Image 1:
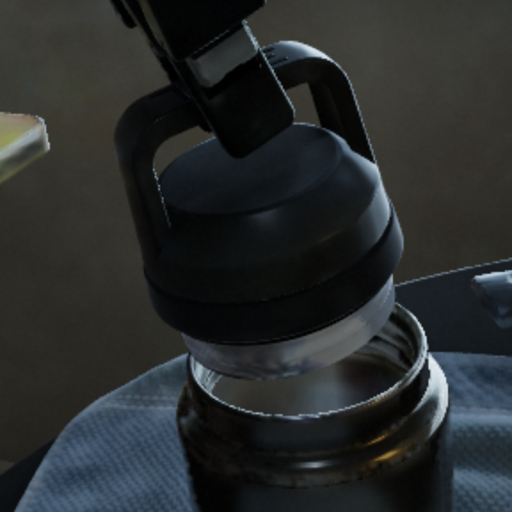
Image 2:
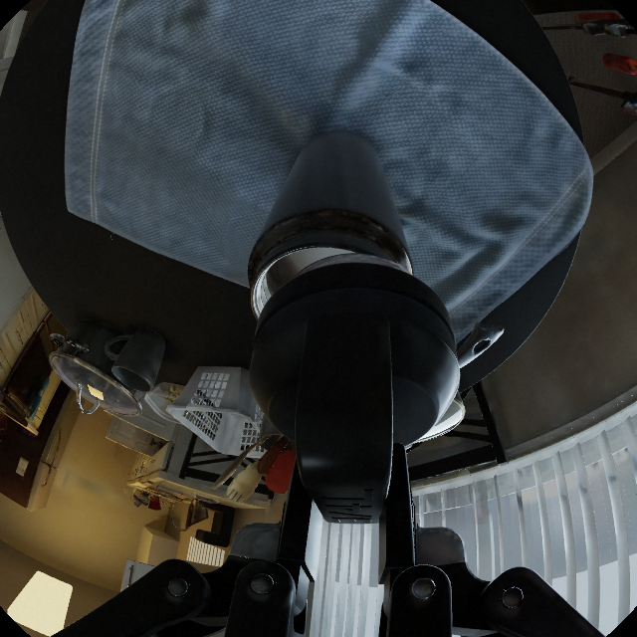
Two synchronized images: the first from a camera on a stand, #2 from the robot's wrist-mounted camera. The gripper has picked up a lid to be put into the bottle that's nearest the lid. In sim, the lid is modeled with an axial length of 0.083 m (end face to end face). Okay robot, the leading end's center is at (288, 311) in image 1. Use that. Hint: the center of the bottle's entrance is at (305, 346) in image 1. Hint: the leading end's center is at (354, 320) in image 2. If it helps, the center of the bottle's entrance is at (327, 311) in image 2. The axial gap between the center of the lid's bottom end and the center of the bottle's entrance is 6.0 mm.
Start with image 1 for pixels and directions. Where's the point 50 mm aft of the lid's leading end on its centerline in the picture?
(249, 174)

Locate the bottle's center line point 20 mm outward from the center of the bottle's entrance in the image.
(298, 290)

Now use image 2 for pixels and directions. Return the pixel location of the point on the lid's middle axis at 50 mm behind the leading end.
(353, 417)

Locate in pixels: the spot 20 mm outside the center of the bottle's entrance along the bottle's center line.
(324, 345)

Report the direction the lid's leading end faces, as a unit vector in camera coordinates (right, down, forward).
[0.09, -0.63, 0.77]

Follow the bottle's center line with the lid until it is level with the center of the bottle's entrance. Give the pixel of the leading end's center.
(354, 311)

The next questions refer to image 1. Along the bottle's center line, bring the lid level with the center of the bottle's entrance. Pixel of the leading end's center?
(290, 327)

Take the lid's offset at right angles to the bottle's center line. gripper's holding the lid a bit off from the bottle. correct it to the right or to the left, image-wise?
to the right

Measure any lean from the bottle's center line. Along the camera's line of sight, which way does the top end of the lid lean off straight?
Toward the camera

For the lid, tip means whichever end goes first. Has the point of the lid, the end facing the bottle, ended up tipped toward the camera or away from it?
Away from it

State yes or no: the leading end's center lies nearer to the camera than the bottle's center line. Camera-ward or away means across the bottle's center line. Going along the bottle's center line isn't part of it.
no

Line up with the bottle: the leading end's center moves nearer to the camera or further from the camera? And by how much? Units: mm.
nearer, 11.7 mm

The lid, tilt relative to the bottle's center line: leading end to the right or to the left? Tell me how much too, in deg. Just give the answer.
right, 7°
